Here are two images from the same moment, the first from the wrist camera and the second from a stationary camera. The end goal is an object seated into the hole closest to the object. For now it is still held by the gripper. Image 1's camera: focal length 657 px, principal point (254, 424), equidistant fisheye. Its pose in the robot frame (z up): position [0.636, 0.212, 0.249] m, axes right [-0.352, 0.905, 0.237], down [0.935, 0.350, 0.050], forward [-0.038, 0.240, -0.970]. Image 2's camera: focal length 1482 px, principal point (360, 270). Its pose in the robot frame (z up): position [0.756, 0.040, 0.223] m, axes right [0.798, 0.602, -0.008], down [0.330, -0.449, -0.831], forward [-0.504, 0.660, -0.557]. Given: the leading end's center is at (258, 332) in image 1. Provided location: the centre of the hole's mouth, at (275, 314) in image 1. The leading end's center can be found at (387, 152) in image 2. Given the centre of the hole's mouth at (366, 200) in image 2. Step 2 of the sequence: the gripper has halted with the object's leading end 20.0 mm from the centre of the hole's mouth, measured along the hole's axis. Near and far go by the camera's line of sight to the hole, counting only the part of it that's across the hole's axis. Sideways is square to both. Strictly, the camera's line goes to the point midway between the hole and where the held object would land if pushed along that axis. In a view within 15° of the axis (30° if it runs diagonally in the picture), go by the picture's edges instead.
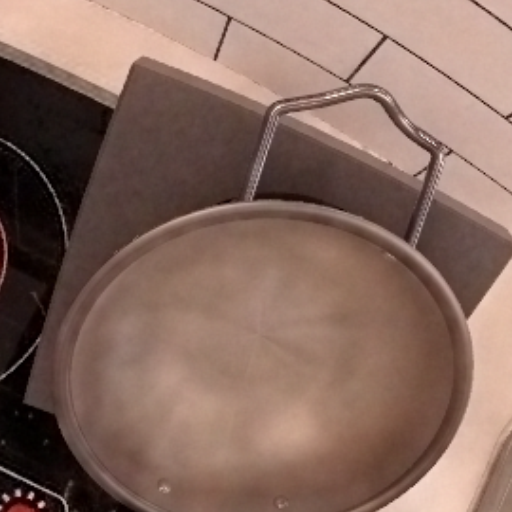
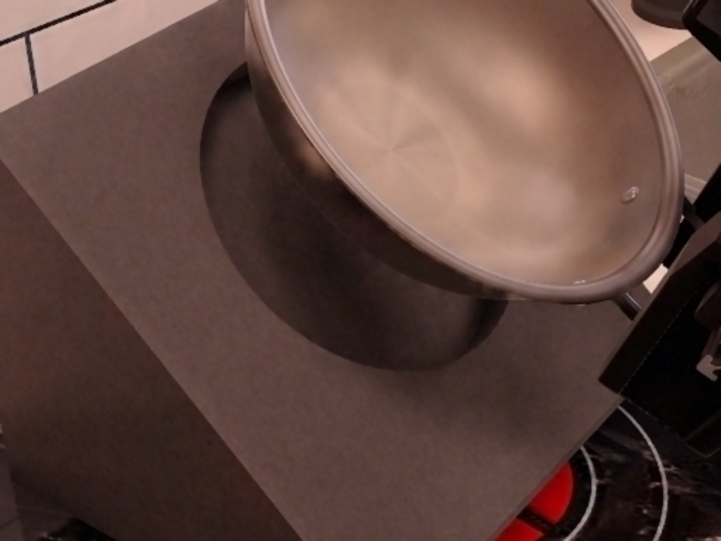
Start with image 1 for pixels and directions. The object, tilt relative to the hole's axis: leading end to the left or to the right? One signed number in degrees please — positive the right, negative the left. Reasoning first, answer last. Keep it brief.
Leading end at (258, 332)
30 mm back along its center line: (265, 402)
If it were straight, that would be at (253, 401)
The difference has a component of 11.2 px to the right
At about 4.34 px/mm, that's 11.2 / 4.34 = 2.6 mm
Its back end leans asin(2.6 / 30) = 5° that way, so its leading end points to the left
Final answer: -5
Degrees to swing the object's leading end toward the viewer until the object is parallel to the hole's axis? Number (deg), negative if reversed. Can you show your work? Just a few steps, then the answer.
Leading end at (258, 332)
30 mm back along its center line: (265, 402)
If it were straight, that would be at (253, 401)
The difference has a component of 1.0 px away from the viewer
At about 3.42 px/mm, that's 1.0 / 3.42 = 0.3 mm
Its back end leans asin(0.3 / 30) = 1° that way, so its leading end points toward the viewer
Final answer: -1
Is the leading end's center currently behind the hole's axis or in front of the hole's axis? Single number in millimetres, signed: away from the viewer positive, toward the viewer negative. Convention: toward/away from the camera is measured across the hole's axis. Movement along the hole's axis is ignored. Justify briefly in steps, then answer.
Image 1: leading end at (258, 332), hole at (275, 314)
Image 2: leading end at (387, 152), hole at (366, 200)
Let g be the gap along the axis, d the offset away from image 1's camera, and s the offset to the right in image 1
s ≈ -4.3 mm
In image 1 it looks 5.0 mm out along the axis: 0.5 g + 0.86 d + 0.02 s = 5.0
In image 2 it looks -4.2 mm across the axis (down is positive): 0.95 d - 0.31 s = -4.2
Solving: g = 20.2 mm, d = -5.8 mm
Final answer: -5.8
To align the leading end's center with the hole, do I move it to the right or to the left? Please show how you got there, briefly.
Leading end at (258, 332), hole at (275, 314)
Gap along the axis ≈ 20.0 mm
Pushed straight in, it lands at (261, 296)
Its miss has a component of 14.7 px to the left
Scale that way ≈ 3.4 px/mm
Offset = 14.7 / 3.4 = 4.3 mm
Final answer: right
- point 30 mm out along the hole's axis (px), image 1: (273, 372)
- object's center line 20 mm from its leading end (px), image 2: (446, 95)
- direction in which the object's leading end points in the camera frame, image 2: [-0.54, 0.48, 0.69]
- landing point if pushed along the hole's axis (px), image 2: (337, 198)
